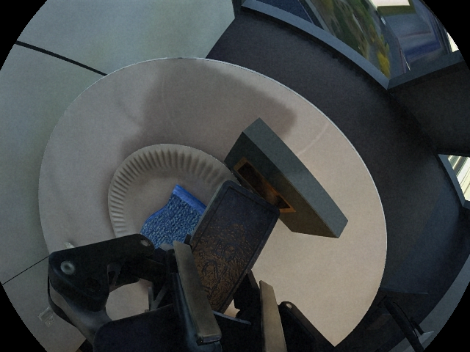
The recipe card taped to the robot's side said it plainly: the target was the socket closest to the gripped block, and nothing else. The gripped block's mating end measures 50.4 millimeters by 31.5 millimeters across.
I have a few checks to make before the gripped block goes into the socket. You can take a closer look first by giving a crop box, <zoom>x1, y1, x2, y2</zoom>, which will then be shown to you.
<zoom>130, 122, 360, 352</zoom>
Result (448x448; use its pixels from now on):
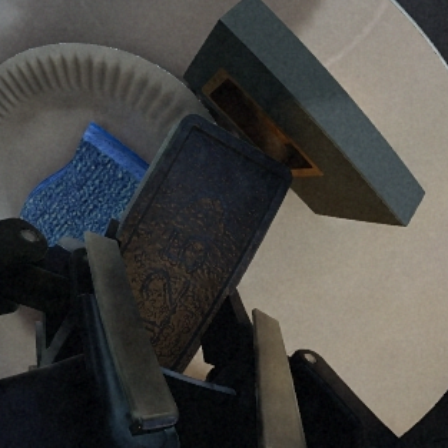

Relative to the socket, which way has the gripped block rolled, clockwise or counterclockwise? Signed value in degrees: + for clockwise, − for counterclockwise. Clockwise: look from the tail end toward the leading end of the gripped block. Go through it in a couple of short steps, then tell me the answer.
Across its leading end, its midline runs from (186, 115) to (279, 169)
Matched to the socket, that would run from (186, 115) to (279, 169)
So it's rolled about 0°
Answer: 0

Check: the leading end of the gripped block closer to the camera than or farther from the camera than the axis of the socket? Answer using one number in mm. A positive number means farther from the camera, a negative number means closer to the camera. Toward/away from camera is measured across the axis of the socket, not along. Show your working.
Leading end at (234, 143), socket at (257, 129)
Gap along the axis ≈ 12.7 mm
Pushed straight in, it lands at (253, 122)
Its miss has a component of 2.0 px closer to the camera
Scale that way ≈ 0.82 px/mm
Offset = 2.0 / 0.82 = 2.4 mm
Answer: -2.4

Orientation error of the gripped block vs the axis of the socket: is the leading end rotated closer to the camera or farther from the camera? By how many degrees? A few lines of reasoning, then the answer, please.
If it were straight, the gripped block would be seen about 74° from end-on
It's seen about 79° from end-on
Its tail end leans 79 - 74 = 5° farther from the camera, so its leading end points closer to the camera
Answer: 5° closer

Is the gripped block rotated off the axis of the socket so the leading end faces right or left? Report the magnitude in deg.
15° left

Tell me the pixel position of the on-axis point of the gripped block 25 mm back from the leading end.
(206, 196)

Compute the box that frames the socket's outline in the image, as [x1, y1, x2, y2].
[208, 77, 314, 170]

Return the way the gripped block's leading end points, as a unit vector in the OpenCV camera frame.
[0.48, -0.84, 0.25]

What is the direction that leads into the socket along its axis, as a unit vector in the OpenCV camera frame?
[0.68, -0.67, 0.30]

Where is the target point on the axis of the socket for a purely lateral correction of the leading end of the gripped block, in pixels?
(239, 150)

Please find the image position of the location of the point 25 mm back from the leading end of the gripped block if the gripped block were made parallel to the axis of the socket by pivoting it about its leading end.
(193, 186)
